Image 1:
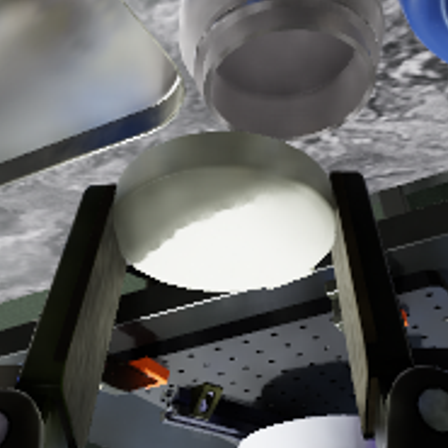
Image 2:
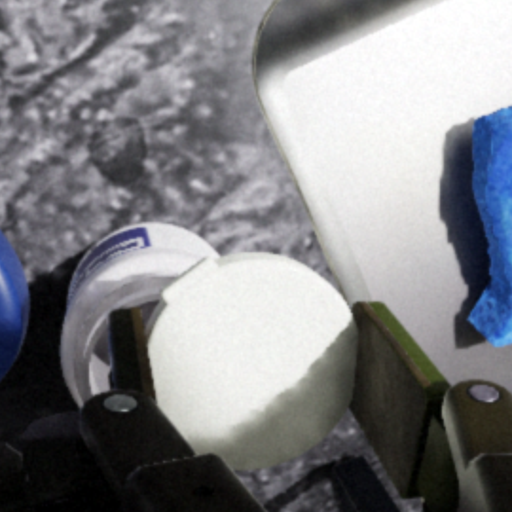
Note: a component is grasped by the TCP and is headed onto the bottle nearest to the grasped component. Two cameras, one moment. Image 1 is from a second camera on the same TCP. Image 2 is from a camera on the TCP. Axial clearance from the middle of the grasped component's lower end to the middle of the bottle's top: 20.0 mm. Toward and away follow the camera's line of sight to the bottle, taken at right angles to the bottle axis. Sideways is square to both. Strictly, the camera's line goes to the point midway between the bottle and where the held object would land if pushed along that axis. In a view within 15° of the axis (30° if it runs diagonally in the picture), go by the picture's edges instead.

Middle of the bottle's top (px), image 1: (289, 89)
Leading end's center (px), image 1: (224, 201)
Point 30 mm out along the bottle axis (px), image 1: (308, 217)
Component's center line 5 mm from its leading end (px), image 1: (224, 224)
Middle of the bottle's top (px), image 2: (165, 373)
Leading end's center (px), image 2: (247, 357)
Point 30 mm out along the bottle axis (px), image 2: (177, 424)
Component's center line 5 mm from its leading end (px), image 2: (252, 366)
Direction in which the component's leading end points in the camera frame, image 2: [-0.03, -0.25, 0.97]
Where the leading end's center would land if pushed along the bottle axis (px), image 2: (232, 329)
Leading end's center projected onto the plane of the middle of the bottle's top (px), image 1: (222, 121)

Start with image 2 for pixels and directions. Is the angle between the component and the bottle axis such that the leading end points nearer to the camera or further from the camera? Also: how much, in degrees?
3° nearer

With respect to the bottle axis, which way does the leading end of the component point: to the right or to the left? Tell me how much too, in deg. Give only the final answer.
1° left

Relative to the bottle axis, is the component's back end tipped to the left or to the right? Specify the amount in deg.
1° right

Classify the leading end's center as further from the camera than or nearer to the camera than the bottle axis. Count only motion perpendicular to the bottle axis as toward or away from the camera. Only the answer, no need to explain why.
Nearer

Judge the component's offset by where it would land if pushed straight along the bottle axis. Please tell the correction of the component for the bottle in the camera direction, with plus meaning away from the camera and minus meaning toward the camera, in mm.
+4.3 mm

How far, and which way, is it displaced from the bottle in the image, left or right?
17.4 mm right
